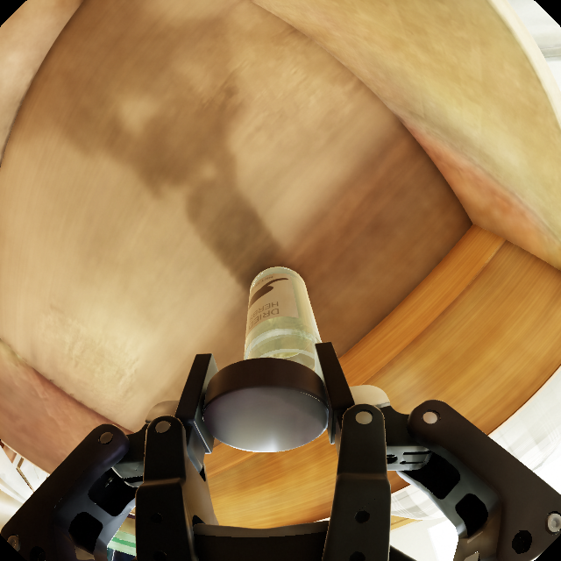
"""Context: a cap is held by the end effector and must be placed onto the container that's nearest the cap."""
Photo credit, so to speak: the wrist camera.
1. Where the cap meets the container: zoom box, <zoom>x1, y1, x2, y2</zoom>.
<zoom>120, 270, 350, 500</zoom>
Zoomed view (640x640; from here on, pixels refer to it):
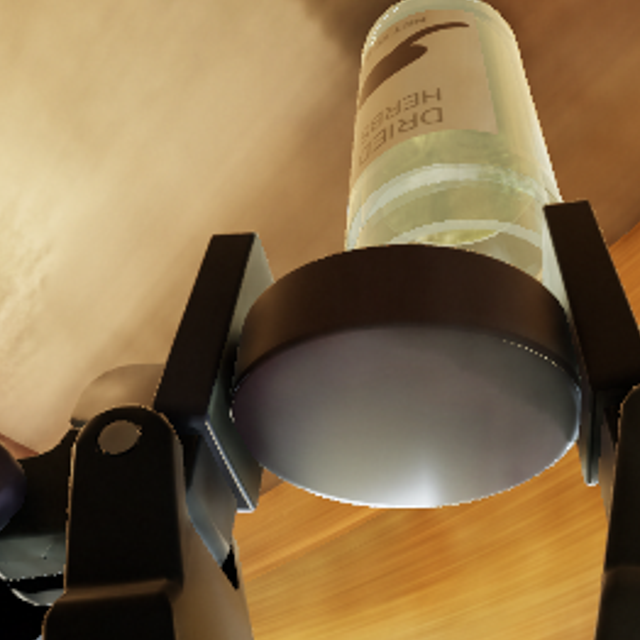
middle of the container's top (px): (464, 301)
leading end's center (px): (407, 360)
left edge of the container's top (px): (351, 307)
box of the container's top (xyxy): [351, 219, 574, 366]
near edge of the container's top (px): (461, 219)
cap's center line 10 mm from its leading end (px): (408, 421)
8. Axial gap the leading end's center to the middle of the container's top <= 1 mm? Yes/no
no
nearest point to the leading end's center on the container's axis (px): (477, 420)
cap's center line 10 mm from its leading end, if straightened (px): (409, 421)
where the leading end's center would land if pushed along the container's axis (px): (403, 235)
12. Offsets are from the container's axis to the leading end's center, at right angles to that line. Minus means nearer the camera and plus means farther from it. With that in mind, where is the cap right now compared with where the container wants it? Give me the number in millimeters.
-16.7 mm
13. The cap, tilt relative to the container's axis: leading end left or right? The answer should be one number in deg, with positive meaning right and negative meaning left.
0
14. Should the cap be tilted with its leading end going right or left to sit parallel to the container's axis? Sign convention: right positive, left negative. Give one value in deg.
0
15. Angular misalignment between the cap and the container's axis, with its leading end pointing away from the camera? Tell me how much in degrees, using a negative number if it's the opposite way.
0
